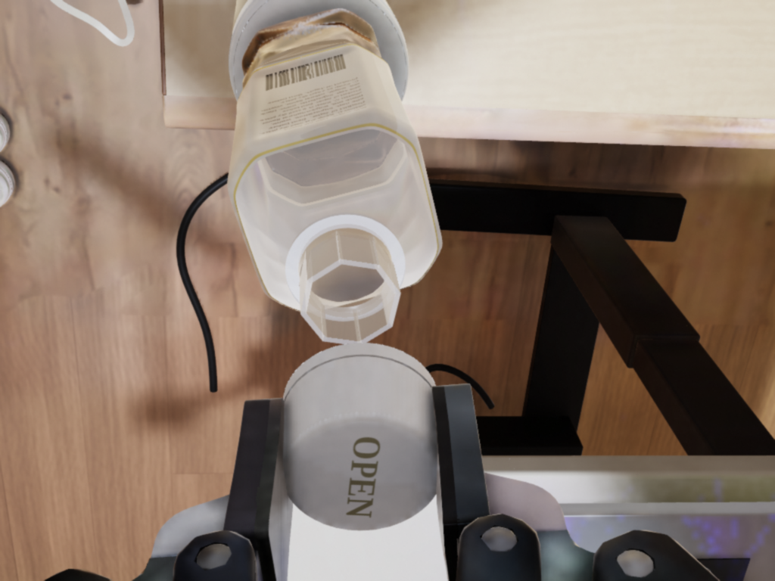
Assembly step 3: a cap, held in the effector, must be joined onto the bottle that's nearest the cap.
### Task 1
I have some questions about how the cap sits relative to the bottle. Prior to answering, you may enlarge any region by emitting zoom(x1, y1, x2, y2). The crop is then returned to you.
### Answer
zoom(140, 40, 560, 460)
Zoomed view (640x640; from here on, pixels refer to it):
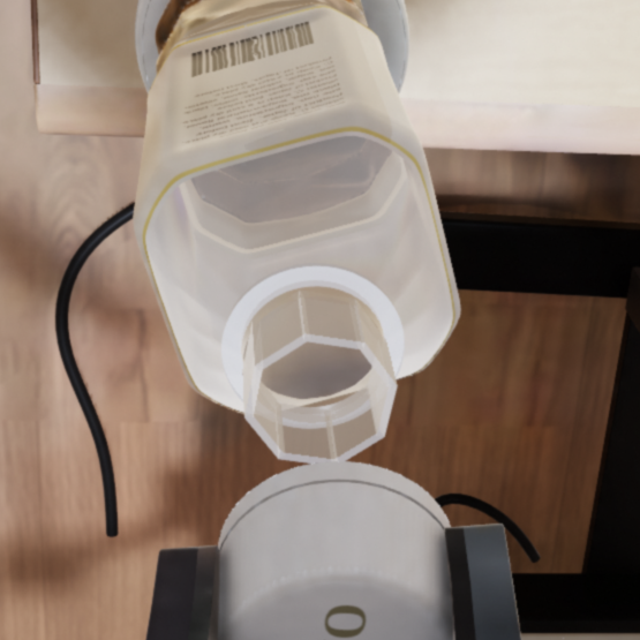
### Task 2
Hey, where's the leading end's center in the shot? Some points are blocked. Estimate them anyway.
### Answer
(336,554)
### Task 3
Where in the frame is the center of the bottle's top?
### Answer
(320,402)
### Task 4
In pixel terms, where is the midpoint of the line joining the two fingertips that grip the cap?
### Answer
(338,592)
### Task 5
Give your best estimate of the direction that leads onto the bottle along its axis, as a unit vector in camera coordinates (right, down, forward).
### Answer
[-0.10, -0.47, 0.88]
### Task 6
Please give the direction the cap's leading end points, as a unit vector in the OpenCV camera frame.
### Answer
[-0.04, -0.55, 0.84]
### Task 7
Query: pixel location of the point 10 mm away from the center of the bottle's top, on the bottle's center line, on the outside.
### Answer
(324,432)
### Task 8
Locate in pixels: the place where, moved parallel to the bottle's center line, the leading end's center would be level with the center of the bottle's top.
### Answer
(311,367)
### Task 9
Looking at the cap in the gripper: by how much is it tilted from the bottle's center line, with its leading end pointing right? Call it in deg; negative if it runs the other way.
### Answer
4.1
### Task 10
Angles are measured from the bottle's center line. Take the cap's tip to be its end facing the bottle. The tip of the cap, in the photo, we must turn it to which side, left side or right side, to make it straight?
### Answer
left
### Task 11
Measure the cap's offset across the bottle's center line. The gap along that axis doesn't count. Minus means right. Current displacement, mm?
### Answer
0.7 mm
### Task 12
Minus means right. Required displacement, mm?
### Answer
-0.7 mm
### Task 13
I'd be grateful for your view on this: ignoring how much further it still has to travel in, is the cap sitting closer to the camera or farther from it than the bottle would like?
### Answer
closer
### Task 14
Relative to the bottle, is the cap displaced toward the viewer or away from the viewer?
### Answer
Toward the viewer
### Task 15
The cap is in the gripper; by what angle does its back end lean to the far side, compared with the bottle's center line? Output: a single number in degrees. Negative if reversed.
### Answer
4.6
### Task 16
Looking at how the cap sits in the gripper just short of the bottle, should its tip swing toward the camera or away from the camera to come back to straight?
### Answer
Its tip should swing 4.6° away from the camera.
